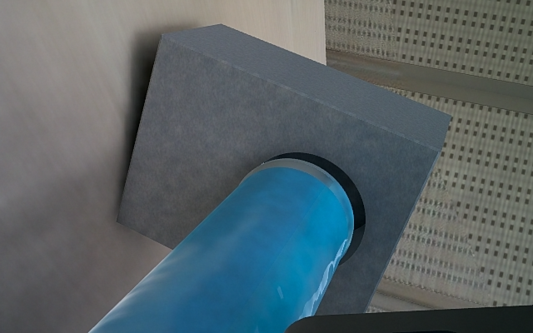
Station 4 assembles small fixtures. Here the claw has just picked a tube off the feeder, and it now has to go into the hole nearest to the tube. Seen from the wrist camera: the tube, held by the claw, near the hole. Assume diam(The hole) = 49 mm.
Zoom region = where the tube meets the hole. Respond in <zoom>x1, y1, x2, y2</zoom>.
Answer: <zoom>140, 43, 430, 333</zoom>
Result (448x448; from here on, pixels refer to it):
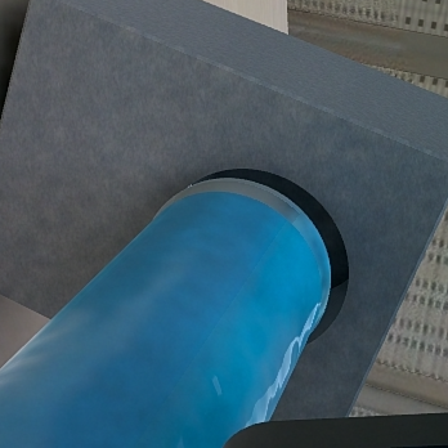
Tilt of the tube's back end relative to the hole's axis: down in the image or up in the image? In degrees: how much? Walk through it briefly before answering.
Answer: Leading end at x=238, y=265
50 mm back along its center line: x=164, y=369
If it were straight, that would be at x=162, y=357
The difference has a component of 11.9 px down in the image
At about 4.56 px/mm, that's 11.9 / 4.56 = 2.6 mm
Its back end leans asin(2.6 / 50) = 3° that way, so its leading end points up in the image
Answer: Down, 3°
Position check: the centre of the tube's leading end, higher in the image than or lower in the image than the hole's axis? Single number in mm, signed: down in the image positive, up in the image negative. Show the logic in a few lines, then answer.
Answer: Leading end at x=238, y=265, hole at x=250, y=264
Gap along the axis ≈ 2.9 mm
Pushed straight in, it lands at x=242, y=261
Its miss has a component of 2.1 px up in the image
Scale that way ≈ 3.76 px/mm
Offset = 2.1 / 3.76 = 0.6 mm
Answer: -0.6
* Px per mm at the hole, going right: 3.9
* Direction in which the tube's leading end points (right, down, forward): [0.33, -0.34, 0.88]
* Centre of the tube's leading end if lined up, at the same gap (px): x=246, y=268
